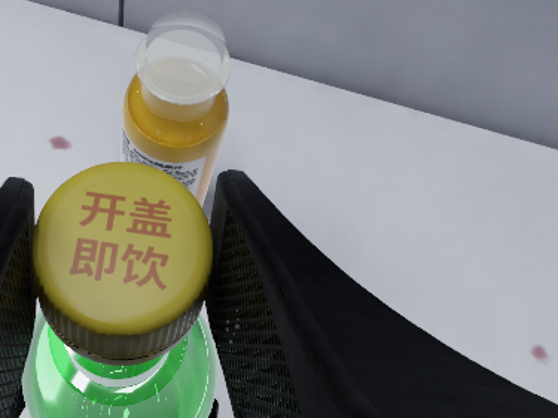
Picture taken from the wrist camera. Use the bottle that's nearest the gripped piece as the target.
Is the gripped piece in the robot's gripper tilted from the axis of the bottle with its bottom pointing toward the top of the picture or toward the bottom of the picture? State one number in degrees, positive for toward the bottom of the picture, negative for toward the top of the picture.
6.4

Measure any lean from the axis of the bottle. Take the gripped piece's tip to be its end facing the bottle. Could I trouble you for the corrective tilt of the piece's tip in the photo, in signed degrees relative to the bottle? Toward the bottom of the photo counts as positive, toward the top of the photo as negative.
-6.4°
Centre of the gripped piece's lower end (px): [121, 275]
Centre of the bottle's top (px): [117, 313]
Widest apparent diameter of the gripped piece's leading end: 169 px
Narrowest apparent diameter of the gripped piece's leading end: 167 px
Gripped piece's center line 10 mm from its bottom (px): [122, 254]
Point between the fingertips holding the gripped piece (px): [121, 218]

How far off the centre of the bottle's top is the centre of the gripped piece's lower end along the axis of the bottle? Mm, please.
Hard to tell when looking along the axis: roughly 18 to 34 mm. A look from the side would help.
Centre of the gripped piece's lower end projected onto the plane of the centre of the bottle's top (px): [120, 311]
